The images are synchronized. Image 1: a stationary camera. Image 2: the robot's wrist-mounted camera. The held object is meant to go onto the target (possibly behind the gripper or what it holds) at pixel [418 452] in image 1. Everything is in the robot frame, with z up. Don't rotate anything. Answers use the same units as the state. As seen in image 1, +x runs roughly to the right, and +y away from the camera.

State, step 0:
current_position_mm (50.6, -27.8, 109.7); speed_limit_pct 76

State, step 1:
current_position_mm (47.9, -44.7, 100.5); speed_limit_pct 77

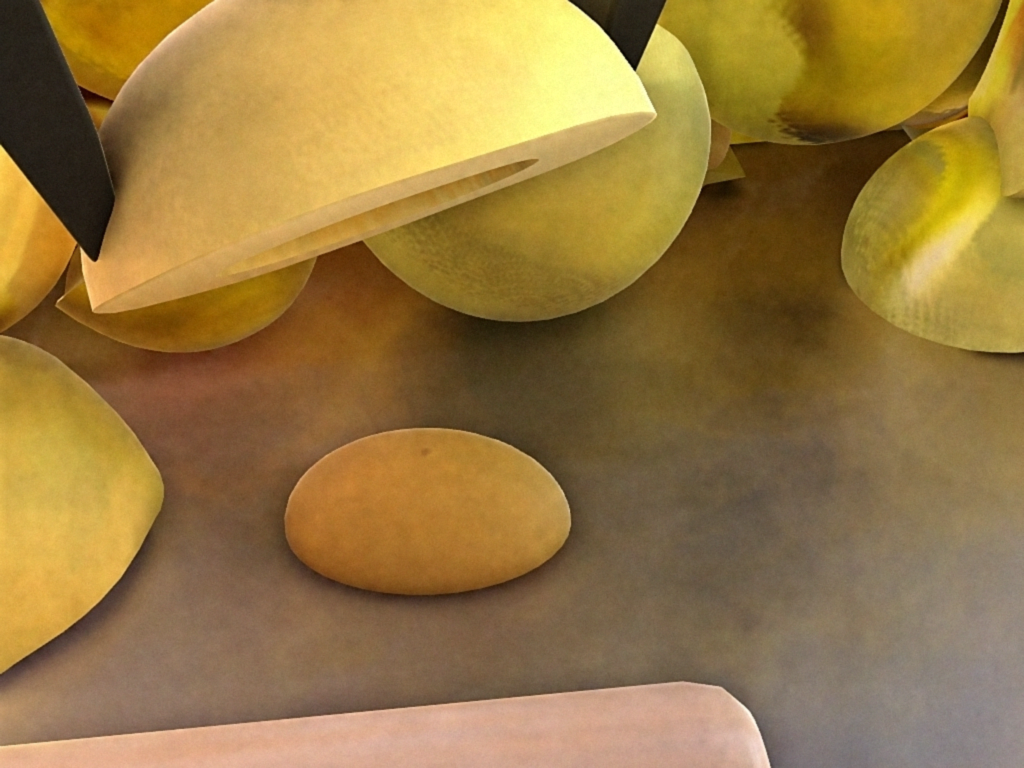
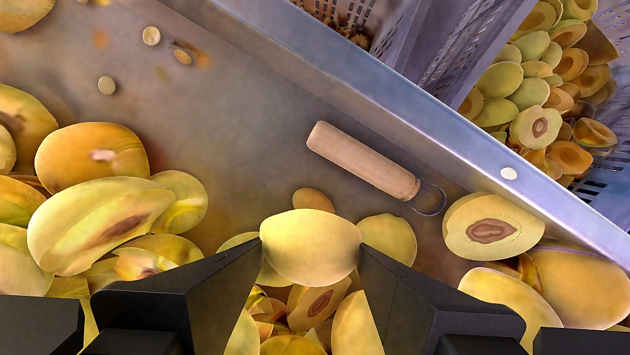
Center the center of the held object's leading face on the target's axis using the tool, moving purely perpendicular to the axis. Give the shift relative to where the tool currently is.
(0.8, -3.2, 0.0)
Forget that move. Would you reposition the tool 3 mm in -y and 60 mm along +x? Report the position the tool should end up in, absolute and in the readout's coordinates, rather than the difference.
(107.9, -47.7, 100.5)
